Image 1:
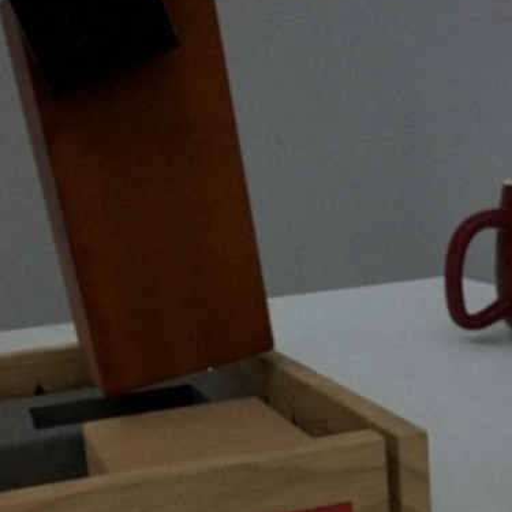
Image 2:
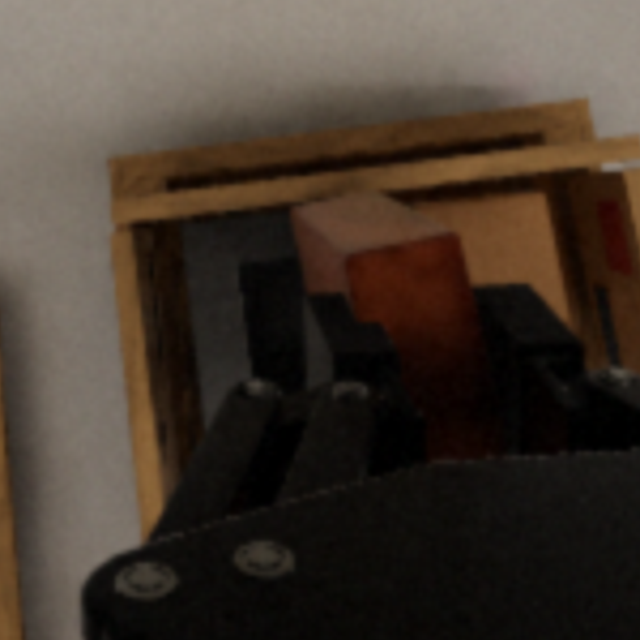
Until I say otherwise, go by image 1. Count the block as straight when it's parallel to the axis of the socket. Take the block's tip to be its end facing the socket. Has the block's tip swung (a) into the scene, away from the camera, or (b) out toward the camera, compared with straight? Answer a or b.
a
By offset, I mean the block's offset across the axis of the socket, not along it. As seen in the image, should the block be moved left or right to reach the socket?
Left
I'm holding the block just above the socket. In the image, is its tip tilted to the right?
Yes
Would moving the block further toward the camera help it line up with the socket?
No
